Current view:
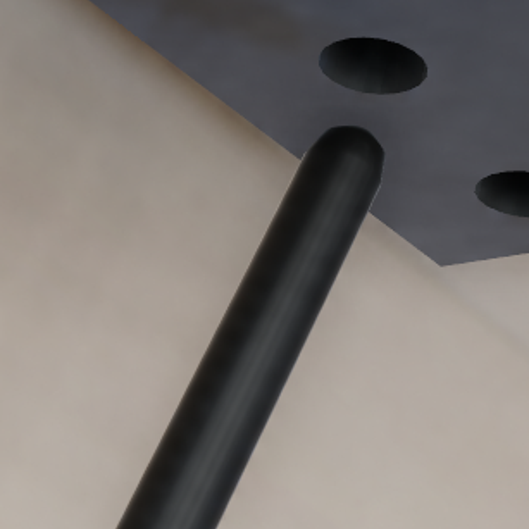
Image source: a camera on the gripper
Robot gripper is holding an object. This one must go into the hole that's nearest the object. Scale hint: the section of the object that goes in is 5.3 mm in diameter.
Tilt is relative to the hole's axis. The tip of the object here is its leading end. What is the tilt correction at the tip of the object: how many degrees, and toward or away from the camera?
4° away from the camera

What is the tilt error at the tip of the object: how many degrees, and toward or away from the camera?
4° toward the camera

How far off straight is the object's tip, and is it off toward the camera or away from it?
4°, toward the camera

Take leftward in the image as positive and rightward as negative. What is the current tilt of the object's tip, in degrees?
-13°

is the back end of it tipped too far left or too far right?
left

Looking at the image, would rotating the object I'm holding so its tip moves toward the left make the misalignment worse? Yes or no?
No
